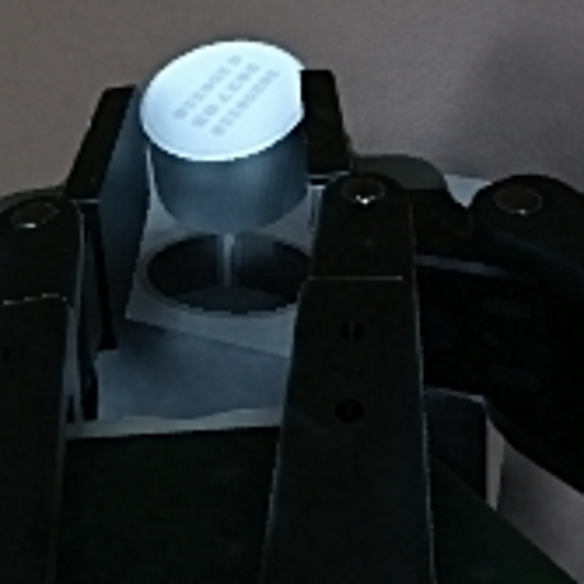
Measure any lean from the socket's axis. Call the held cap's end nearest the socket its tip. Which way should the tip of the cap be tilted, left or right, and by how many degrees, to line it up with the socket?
Left, 9 degrees
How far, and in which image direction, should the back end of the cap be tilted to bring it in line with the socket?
9° to the right
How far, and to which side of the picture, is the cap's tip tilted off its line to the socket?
9° to the right
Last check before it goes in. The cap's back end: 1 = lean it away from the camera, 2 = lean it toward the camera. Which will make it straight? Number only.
1
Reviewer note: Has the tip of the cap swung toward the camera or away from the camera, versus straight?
The tip has swung 26° away from the camera.
